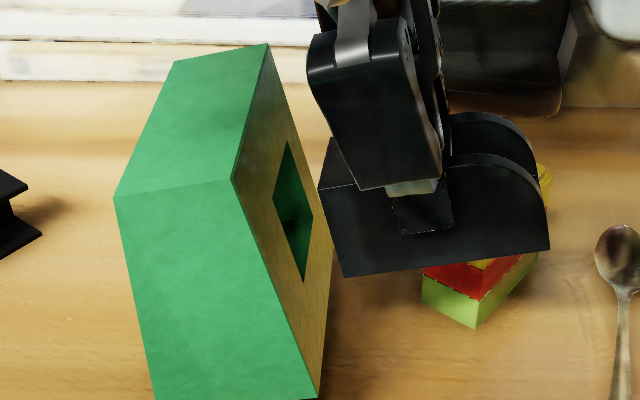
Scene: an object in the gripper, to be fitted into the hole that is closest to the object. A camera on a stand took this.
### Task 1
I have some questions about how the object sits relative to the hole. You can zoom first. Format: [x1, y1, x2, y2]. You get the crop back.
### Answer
[240, 20, 620, 400]
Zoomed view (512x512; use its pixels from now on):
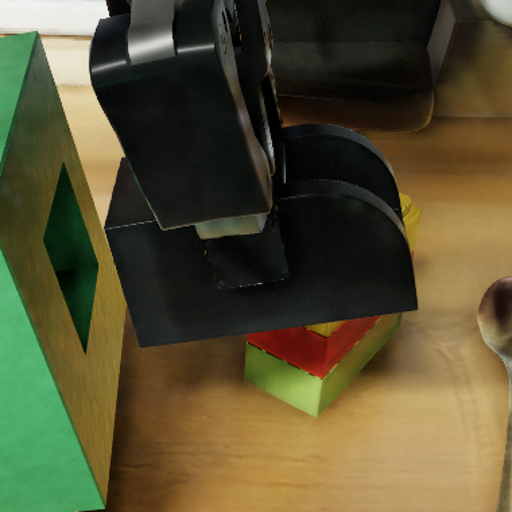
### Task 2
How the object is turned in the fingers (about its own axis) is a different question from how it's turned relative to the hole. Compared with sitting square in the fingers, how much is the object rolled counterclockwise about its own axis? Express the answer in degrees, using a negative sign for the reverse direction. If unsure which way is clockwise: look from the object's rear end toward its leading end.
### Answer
-5
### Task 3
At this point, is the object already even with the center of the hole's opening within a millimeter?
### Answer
No
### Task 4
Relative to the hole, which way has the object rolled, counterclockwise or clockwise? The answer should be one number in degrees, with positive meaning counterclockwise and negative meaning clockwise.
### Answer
-3
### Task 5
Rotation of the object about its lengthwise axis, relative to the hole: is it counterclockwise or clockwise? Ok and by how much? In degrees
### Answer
3° clockwise
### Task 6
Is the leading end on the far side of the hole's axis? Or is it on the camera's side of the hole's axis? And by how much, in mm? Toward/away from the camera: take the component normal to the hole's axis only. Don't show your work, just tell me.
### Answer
0 mm
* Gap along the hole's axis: 18 mm
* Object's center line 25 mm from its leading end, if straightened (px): [208, 236]
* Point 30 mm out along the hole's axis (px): [167, 240]
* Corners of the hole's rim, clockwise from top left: [61, 153], [98, 265], [86, 358], [43, 241]
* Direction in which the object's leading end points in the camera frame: [-0.96, 0.13, 0.23]
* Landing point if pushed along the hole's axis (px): [73, 256]
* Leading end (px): [128, 247]
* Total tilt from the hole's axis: 1°
